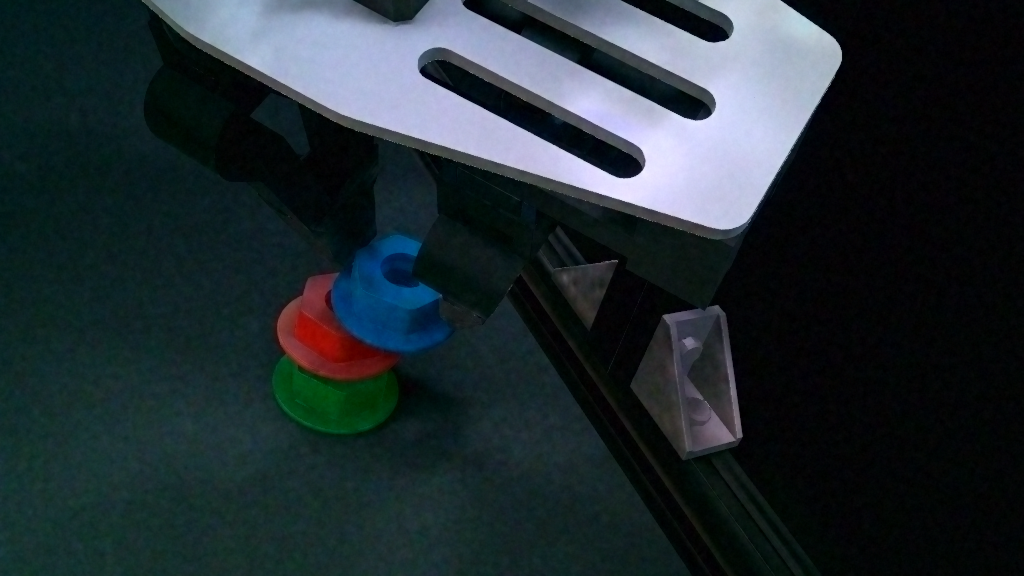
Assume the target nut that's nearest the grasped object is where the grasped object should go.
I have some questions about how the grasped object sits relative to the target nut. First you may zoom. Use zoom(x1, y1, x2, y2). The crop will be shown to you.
zoom(250, 180, 540, 470)
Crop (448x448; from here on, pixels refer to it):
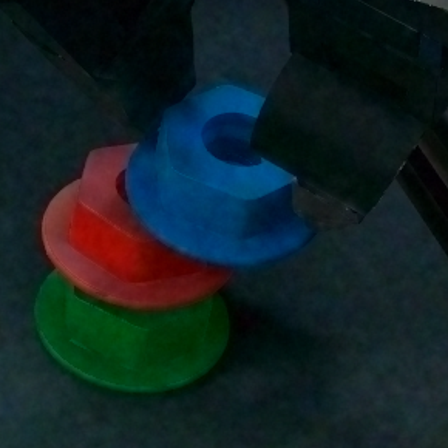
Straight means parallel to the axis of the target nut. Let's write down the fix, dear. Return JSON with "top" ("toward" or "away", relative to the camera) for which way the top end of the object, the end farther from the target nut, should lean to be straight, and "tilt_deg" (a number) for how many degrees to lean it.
{"top": "away", "tilt_deg": 4}
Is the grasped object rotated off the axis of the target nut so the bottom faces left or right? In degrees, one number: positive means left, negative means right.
-1
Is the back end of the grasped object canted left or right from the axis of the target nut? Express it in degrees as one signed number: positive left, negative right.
1
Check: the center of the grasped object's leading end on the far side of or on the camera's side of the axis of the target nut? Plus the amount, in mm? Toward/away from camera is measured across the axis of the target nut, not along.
Camera's side, 2 mm
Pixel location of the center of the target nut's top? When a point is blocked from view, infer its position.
(152, 187)
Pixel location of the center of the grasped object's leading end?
(226, 191)
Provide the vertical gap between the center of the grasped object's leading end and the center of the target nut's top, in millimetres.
4 mm
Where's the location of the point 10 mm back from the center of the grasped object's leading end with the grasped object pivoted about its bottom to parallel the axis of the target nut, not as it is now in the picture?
(237, 148)
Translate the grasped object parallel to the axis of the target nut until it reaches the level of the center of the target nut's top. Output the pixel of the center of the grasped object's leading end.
(222, 209)
